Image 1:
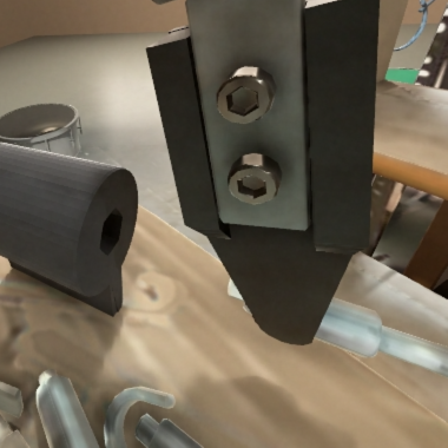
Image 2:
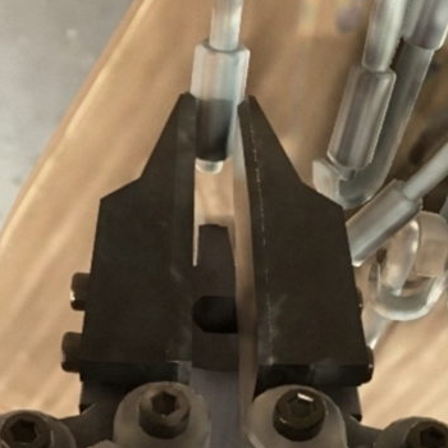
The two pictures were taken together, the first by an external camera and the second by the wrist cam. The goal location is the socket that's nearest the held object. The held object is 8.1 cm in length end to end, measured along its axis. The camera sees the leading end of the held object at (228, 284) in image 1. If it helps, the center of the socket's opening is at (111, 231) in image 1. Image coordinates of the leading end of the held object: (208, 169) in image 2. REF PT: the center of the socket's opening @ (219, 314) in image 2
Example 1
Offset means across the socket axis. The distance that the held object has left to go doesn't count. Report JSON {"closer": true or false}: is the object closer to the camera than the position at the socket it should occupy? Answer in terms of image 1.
{"closer": false}
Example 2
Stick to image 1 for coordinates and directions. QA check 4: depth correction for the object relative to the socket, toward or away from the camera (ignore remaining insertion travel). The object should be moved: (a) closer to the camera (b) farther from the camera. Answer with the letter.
a
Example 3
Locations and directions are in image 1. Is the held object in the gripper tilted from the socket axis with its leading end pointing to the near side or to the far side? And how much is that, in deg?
far side, 1.3 deg
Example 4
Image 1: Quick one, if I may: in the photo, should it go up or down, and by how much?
Up, 2.7 mm
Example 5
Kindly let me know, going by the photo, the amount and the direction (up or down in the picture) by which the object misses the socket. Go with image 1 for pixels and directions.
Down, 2.7 mm
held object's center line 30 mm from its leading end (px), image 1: (429, 354)
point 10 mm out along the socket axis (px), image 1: (152, 245)
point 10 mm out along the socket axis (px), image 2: (225, 271)
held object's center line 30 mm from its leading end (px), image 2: (227, 7)
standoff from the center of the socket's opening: 25.4 mm
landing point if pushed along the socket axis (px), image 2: (196, 284)
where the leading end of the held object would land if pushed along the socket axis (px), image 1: (121, 246)
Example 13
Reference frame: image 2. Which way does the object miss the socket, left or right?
left
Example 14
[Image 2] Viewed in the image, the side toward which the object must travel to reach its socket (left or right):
Right
